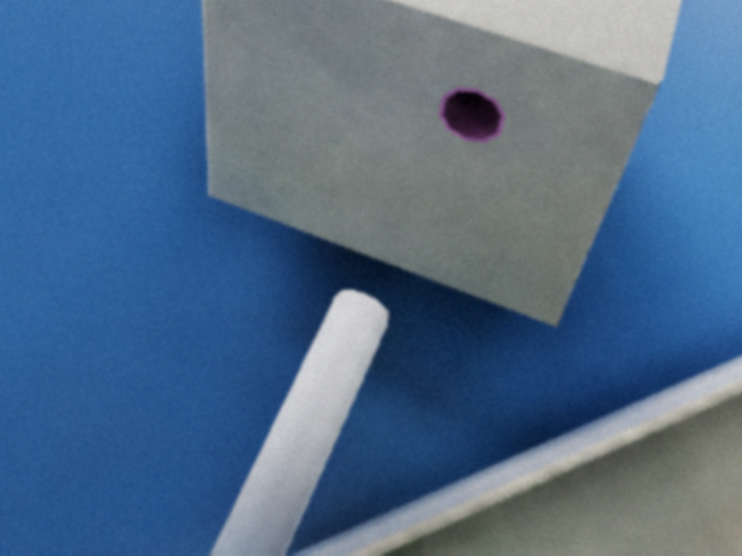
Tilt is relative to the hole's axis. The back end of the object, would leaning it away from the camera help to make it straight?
No

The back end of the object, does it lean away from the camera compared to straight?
Yes

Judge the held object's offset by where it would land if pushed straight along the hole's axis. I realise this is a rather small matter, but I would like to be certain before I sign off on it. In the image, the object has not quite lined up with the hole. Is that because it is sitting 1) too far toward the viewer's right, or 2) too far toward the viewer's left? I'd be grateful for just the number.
2

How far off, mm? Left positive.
2 mm

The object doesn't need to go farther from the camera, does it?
Yes, it does.

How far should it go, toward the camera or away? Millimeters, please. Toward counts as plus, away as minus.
-4 mm

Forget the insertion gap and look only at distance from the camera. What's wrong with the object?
Too close to the camera.
